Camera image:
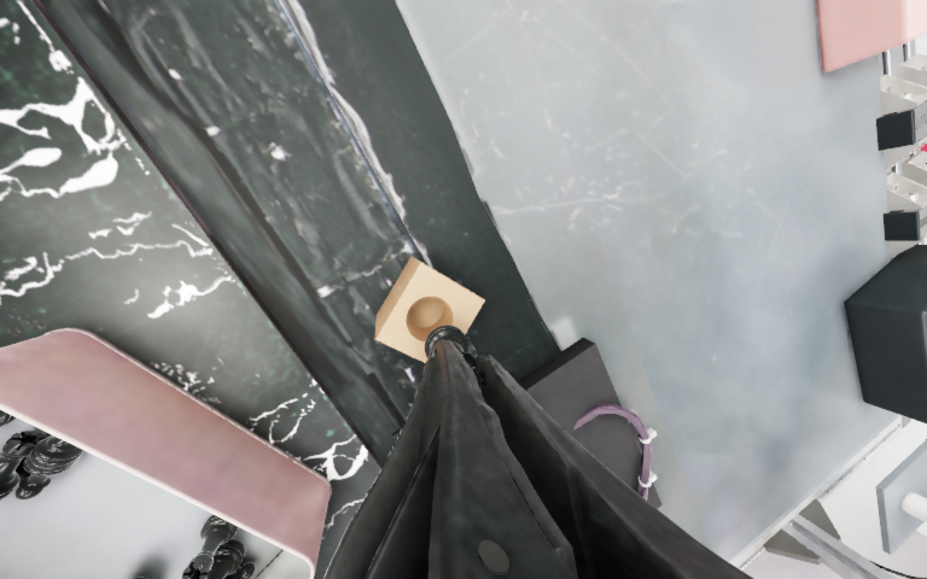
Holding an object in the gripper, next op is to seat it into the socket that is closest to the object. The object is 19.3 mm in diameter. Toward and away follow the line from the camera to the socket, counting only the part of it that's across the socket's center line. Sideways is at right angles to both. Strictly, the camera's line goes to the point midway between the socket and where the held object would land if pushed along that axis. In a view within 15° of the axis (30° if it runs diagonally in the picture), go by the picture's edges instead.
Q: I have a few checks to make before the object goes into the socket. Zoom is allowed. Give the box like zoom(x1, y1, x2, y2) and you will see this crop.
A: zoom(360, 270, 490, 400)
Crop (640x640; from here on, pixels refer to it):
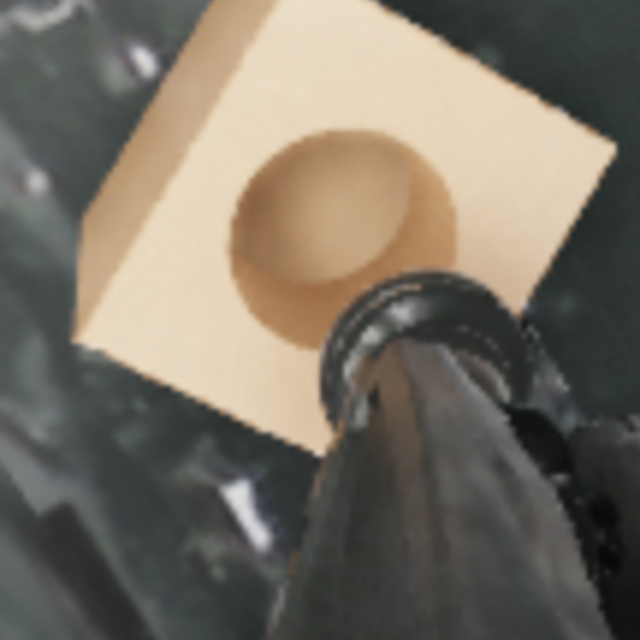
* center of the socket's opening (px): x=345, y=242
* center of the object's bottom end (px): x=420, y=367
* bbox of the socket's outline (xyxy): [227, 128, 458, 352]
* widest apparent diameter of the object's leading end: 213 px
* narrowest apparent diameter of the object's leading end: 192 px
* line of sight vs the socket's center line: 18°
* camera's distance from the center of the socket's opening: 15.0 cm
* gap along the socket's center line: 17.7 mm
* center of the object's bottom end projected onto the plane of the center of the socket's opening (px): x=385, y=308
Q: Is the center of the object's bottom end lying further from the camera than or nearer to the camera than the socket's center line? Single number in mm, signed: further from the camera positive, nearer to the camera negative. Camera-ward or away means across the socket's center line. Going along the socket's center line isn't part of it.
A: 8.4
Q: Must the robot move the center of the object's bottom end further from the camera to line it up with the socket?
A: no
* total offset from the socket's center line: 8.4 mm
